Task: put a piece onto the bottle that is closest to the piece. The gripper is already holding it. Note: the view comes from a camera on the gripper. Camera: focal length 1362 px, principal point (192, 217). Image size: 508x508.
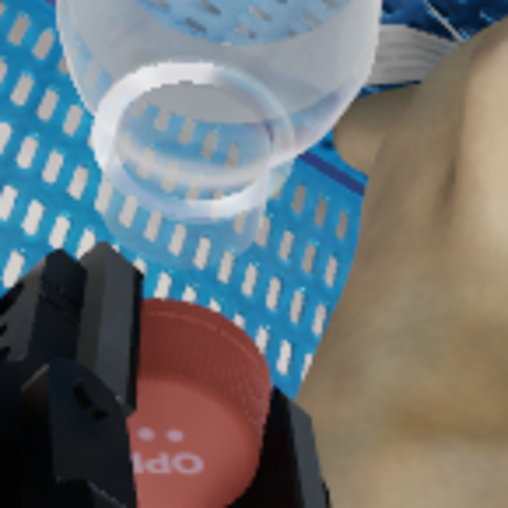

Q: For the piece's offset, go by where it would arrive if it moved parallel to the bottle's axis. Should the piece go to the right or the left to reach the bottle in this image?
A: The left

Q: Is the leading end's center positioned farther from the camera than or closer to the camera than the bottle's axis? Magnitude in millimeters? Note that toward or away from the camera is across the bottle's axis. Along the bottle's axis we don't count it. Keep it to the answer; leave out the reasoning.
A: Farther, 12 mm

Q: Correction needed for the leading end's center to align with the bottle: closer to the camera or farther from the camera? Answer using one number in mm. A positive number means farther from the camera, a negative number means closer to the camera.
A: -12

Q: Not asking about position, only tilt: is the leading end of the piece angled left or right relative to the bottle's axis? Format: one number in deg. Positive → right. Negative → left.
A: 1.8

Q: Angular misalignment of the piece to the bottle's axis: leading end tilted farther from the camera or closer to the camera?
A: Farther
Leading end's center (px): (169, 377)
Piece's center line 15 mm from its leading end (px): (152, 452)
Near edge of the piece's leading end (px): (185, 300)
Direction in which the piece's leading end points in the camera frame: [0.14, -0.58, 0.80]
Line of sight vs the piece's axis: 43.2°
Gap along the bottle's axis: 38 mm
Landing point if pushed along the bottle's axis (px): (200, 205)
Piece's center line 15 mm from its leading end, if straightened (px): (155, 460)
